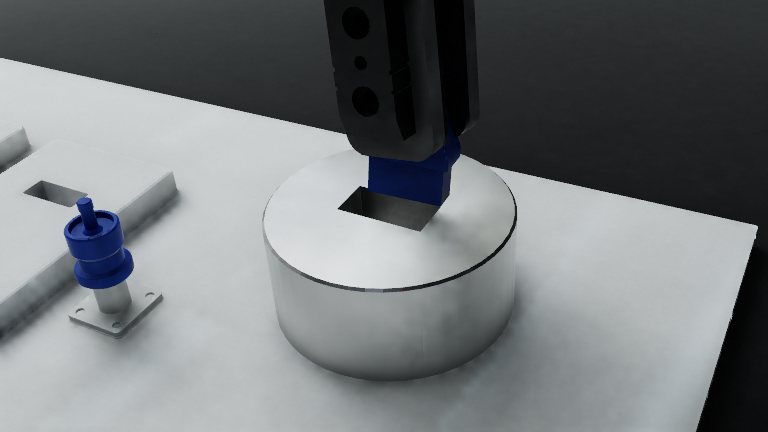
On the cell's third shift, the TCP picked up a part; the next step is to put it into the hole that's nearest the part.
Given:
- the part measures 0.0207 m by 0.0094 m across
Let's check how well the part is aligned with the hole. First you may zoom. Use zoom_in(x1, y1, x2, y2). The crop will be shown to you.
zoom_in(250, 50, 540, 340)
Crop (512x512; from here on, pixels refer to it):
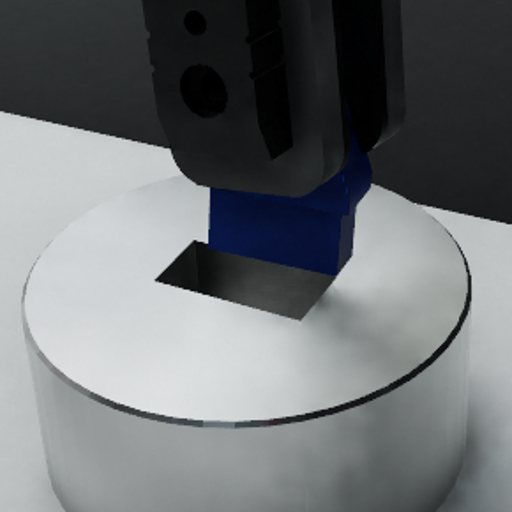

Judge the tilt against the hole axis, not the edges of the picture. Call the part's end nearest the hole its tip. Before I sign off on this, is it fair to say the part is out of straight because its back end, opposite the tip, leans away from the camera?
Yes

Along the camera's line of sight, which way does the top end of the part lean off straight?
Away from the camera

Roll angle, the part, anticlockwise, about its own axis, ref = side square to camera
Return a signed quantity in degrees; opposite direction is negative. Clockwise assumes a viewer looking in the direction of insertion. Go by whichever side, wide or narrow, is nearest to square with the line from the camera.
-19.1

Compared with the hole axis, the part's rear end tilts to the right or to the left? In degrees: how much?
Right, 5.3 deg

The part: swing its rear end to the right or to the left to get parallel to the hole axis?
Left

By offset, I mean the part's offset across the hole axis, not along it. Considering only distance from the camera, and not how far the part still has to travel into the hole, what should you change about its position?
Move it farther from the camera

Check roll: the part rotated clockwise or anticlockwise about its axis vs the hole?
Anticlockwise

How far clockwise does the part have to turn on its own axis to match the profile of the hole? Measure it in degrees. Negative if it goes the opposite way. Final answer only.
+6.8

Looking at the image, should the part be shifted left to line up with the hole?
Yes

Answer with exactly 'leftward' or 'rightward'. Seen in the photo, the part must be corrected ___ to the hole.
leftward
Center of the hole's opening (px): [245, 278]
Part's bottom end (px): [280, 252]
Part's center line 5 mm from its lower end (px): [281, 218]
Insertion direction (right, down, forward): [0.06, 0.82, 0.58]
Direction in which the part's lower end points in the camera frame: [-0.04, 0.87, 0.48]
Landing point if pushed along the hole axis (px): [281, 282]
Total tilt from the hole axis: 8.2 deg
